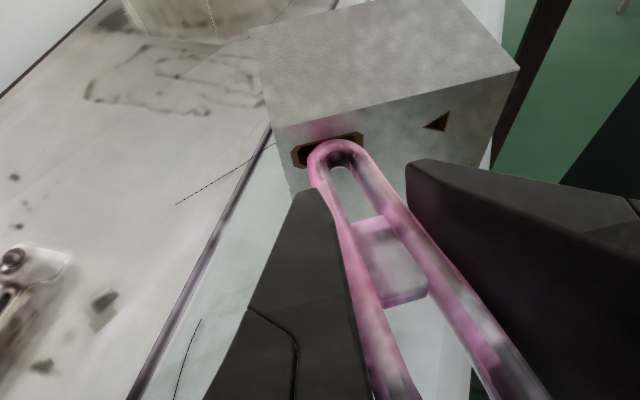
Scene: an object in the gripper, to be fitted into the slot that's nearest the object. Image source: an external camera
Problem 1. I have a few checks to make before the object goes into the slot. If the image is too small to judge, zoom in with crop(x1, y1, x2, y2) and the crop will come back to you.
crop(240, 80, 500, 340)
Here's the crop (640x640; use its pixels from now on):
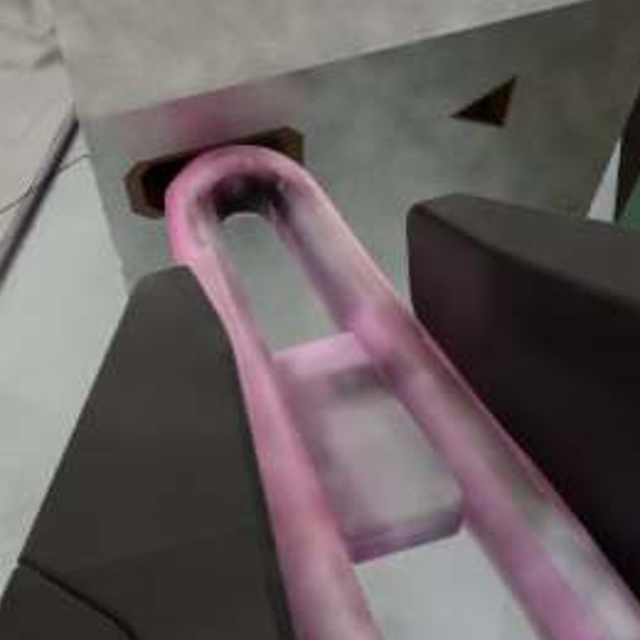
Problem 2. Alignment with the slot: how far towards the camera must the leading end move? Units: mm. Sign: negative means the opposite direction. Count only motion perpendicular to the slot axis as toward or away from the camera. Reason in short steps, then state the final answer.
Leading end at [221, 172], slot at [216, 175]
Gap along the axis ≈ 1.3 mm
Pushed straight in, it lands at [218, 164]
Its miss has a component of 9.6 px nearer to the camera
Scale that way ≈ 5.66 px/mm
Offset = 9.6 / 5.66 = 1.7 mm
Answer: -1.7
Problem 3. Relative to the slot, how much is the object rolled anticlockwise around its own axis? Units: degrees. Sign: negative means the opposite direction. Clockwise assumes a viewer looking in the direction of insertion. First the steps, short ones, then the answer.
Across its leading end, its midline runs from [185, 181] to [256, 162]
Matched to the slot, that would run from [185, 181] to [256, 162]
So it's rolled about 0°
Answer: 0
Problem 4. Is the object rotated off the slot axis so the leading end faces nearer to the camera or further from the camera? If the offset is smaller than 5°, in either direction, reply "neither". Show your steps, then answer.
If it were straight, the object would be seen about 50° from end-on
It's seen about 30° from end-on
Its tail end leans 50 - 30 = 20° nearer to the camera, so its leading end points further from the camera
Answer: further
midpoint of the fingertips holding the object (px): [287, 300]
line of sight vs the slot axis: 50°
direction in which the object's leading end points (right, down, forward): [-0.21, -0.56, 0.80]
